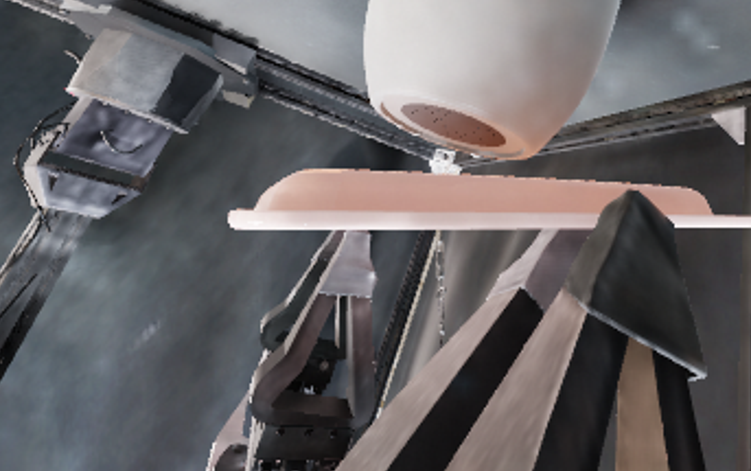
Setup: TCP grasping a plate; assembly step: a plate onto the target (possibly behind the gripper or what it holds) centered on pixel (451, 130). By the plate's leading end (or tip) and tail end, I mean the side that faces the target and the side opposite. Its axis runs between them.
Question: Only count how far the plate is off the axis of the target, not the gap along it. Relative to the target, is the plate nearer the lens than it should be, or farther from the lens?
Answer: Farther
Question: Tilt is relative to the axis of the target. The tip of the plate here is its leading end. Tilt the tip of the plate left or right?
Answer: Right
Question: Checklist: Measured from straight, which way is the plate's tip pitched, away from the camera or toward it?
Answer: The tip is pitched 4° toward the camera.
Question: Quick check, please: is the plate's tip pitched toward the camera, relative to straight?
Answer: Yes
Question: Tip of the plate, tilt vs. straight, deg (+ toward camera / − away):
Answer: 4°
